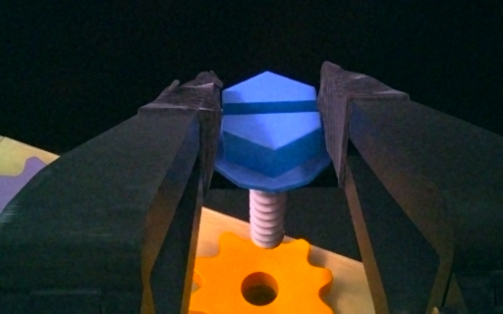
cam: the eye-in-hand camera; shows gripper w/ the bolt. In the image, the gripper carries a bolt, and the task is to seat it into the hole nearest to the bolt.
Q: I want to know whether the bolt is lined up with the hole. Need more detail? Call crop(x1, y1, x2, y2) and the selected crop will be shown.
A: crop(160, 84, 390, 314)
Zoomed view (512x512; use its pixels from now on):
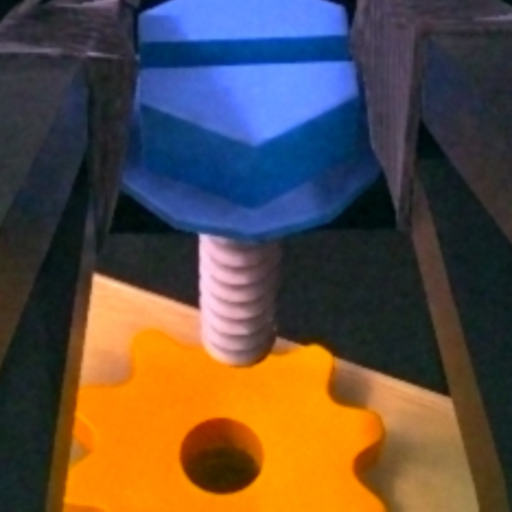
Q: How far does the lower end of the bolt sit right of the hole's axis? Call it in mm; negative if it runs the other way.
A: 1.8
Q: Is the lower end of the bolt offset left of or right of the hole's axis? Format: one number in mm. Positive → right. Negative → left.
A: 1.8
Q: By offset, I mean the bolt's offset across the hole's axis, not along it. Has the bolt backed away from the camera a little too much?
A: Yes
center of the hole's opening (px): [222, 454]
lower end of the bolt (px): [239, 335]
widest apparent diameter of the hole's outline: 84 px
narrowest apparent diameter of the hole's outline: 75 px
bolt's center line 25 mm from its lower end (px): [241, 233]
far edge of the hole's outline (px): [223, 417]
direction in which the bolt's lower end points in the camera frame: [0.01, 0.64, 0.77]
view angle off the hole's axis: 27.5 deg
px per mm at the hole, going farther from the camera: 5.6
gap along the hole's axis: 30.5 mm
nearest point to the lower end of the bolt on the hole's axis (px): [225, 354]
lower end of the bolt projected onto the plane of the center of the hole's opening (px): [234, 436]
